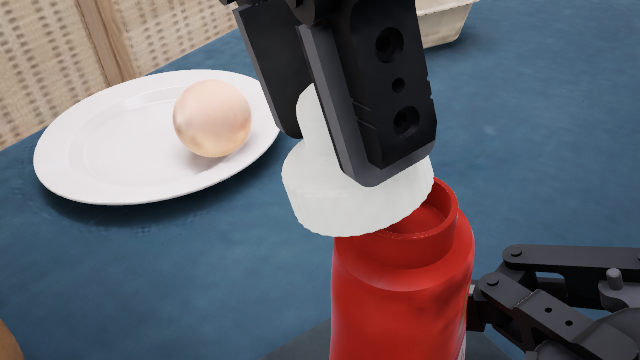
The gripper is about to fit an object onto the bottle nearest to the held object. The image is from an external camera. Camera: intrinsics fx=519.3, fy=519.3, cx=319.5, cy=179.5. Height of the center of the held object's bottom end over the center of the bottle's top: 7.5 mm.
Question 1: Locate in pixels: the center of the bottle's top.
(404, 201)
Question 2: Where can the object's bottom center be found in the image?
(362, 189)
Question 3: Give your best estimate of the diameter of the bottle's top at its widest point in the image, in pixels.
107 px
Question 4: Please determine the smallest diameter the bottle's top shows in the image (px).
69 px
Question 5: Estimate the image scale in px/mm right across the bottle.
3.6
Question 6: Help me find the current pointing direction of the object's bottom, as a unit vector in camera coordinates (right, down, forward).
[0.30, 0.81, 0.51]
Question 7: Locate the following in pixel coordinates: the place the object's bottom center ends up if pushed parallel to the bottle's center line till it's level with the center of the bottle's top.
(362, 210)
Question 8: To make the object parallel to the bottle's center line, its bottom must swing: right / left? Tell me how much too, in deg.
left, 14°
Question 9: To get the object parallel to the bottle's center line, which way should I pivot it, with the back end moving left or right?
right
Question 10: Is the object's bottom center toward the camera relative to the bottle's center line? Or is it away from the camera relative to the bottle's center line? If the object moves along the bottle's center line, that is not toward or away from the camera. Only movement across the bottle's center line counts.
toward
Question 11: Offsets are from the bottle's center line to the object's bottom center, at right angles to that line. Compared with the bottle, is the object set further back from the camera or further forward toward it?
Further forward
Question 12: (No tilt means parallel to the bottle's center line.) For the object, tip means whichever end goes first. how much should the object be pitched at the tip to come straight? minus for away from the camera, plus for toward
-4°
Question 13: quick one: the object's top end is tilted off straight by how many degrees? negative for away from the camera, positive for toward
-4°
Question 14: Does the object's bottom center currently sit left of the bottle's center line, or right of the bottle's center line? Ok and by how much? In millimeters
left, 11.5 mm
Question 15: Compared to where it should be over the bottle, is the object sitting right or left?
left
